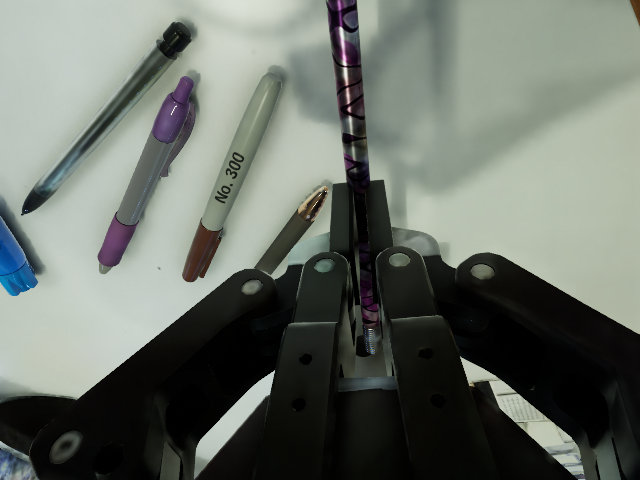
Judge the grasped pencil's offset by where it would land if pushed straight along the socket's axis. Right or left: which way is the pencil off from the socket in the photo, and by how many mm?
Right, 4.7 mm
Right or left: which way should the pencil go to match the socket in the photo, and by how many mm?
Left, 4.7 mm
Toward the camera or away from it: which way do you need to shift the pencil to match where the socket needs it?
Away
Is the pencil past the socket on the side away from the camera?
No
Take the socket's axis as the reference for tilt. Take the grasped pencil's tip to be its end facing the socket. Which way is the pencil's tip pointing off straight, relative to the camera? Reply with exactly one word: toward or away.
toward
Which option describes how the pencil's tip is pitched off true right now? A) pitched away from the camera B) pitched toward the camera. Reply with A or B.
B
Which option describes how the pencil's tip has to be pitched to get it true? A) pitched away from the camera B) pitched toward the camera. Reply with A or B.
A
